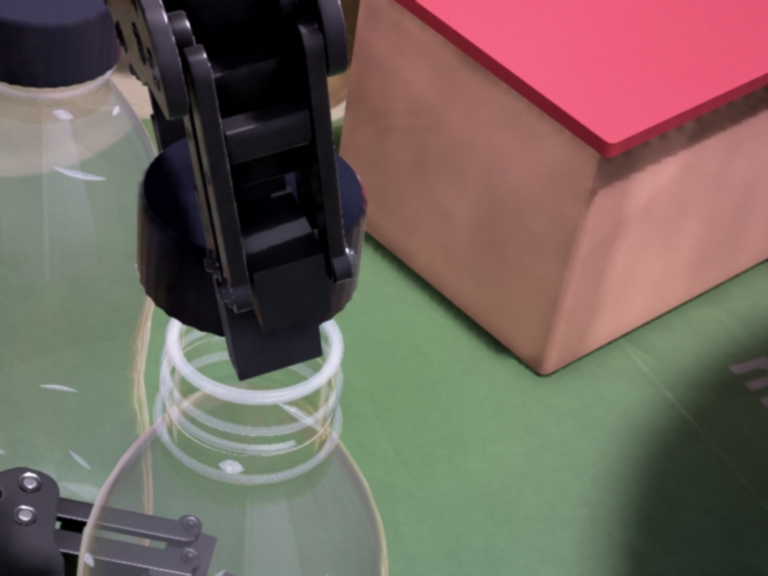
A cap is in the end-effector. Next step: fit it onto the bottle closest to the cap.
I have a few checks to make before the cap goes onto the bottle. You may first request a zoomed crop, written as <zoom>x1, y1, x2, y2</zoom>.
<zoom>110, 130, 480, 500</zoom>
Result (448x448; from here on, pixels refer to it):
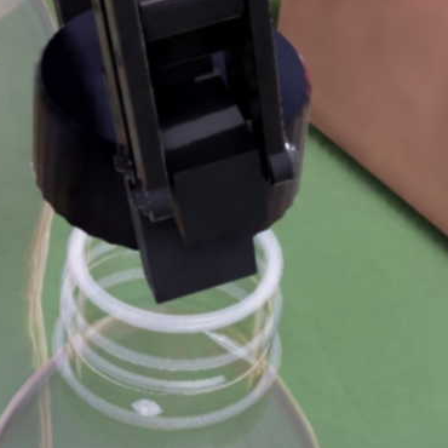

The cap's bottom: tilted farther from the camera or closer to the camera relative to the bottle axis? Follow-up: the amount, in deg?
0 degrees

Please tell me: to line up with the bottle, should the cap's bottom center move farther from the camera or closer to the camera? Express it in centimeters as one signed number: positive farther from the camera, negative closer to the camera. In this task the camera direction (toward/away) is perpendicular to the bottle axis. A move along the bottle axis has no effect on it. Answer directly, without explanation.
-0.12

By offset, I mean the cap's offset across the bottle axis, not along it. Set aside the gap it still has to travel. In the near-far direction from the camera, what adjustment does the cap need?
Move it nearer the camera.

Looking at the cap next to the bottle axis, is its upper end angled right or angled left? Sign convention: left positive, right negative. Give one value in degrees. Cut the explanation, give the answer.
+1

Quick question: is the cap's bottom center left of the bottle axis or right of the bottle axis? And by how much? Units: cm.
0.22 cm left

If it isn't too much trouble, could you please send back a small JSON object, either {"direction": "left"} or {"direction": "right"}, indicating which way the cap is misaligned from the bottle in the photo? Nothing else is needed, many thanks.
{"direction": "left"}
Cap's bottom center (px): [168, 165]
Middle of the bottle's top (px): [176, 249]
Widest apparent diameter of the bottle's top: 216 px
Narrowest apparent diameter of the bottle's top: 142 px
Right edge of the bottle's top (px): [283, 258]
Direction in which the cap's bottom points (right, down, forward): [-0.10, 0.77, 0.63]
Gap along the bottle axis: 1.57 cm
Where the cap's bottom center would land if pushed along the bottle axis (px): [162, 243]
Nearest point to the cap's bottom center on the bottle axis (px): [183, 171]
